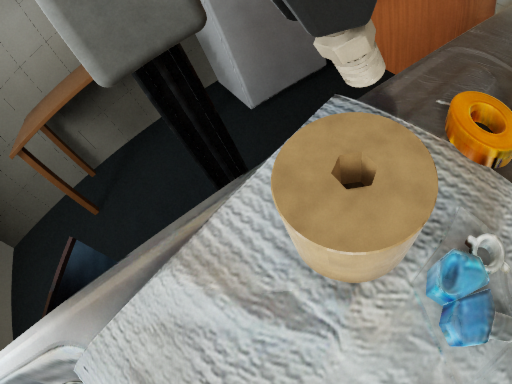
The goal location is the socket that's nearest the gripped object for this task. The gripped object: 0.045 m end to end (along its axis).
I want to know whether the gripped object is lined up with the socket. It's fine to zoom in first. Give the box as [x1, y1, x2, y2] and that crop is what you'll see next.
[180, 0, 470, 290]
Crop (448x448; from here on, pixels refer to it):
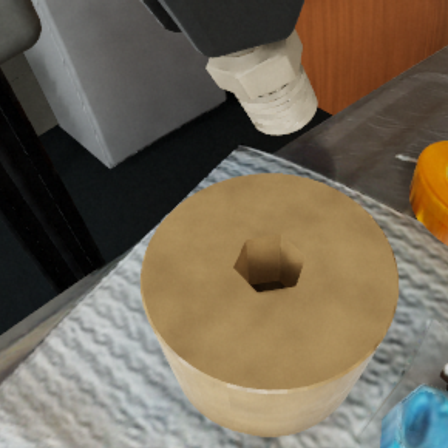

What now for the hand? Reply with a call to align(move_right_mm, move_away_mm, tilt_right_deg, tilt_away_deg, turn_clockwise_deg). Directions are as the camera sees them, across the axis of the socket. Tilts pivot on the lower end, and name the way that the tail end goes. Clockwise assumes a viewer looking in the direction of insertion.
align(-3.5, -10.8, 19, 11, 0)
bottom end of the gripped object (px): (285, 110)
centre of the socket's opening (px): (270, 262)
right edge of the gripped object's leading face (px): (318, 103)
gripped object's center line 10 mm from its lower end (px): (264, 72)
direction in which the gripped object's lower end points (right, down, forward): [0.62, 0.35, 0.71]
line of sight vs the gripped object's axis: 48°
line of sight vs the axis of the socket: 36°
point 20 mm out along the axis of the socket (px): (269, 201)
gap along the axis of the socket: 33.9 mm
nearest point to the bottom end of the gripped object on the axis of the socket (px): (267, 144)
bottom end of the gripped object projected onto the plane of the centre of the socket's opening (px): (285, 227)
